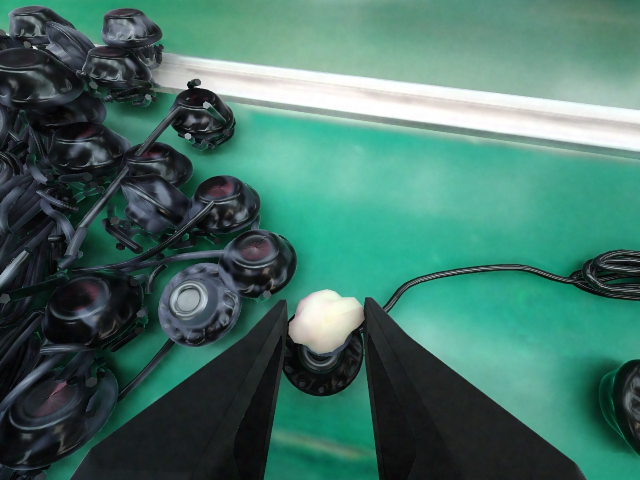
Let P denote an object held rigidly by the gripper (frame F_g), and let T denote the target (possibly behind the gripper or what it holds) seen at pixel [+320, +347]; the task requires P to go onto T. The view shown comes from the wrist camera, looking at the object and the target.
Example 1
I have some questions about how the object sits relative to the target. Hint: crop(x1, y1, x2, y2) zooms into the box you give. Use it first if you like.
crop(250, 270, 400, 420)
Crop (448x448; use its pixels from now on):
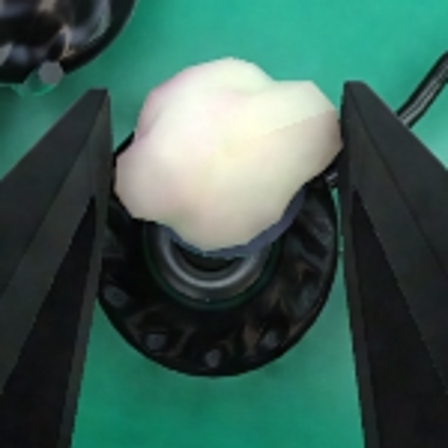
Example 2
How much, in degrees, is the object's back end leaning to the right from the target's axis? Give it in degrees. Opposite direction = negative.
0
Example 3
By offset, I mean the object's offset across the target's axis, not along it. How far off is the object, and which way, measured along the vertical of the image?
9 mm toward the top
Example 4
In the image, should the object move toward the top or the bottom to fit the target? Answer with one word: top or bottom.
bottom
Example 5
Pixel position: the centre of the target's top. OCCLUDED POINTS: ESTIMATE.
x=210, y=232
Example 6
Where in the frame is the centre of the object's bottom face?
x=223, y=166
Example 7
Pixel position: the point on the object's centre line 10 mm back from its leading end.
x=223, y=160
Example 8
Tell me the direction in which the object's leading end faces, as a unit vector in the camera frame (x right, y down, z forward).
[0.02, 0.38, 0.93]
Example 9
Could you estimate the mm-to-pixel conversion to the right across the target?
6.9
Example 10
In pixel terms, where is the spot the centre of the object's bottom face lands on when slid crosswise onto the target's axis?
x=210, y=232
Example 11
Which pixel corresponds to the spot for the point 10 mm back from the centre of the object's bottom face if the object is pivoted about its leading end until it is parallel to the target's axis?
x=223, y=161
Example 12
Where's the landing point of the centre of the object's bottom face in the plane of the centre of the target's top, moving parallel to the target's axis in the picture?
x=223, y=167
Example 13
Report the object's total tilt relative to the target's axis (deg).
1
